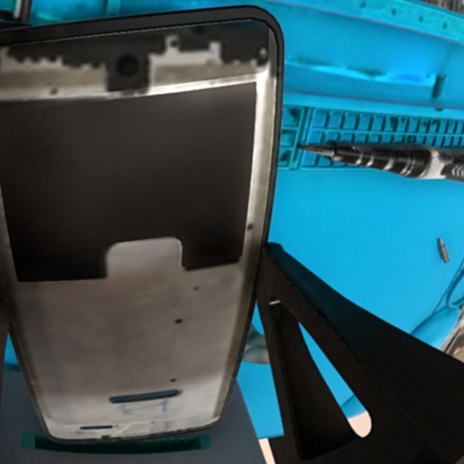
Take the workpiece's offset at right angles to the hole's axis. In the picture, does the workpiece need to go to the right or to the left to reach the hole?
It needs to go to the left.
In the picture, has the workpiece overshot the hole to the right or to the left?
It has overshot to the right.
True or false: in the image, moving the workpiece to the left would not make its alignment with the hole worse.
True
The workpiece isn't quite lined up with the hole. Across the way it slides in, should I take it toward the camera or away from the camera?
toward
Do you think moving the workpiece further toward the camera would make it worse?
No
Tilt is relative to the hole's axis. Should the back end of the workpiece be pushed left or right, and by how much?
Right, 9°
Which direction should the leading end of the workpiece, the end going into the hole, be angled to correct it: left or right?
left
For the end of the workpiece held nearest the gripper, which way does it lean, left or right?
left
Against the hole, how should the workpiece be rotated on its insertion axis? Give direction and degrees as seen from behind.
Clockwise 2°
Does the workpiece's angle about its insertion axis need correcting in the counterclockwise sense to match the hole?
No.
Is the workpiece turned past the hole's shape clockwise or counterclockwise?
counterclockwise
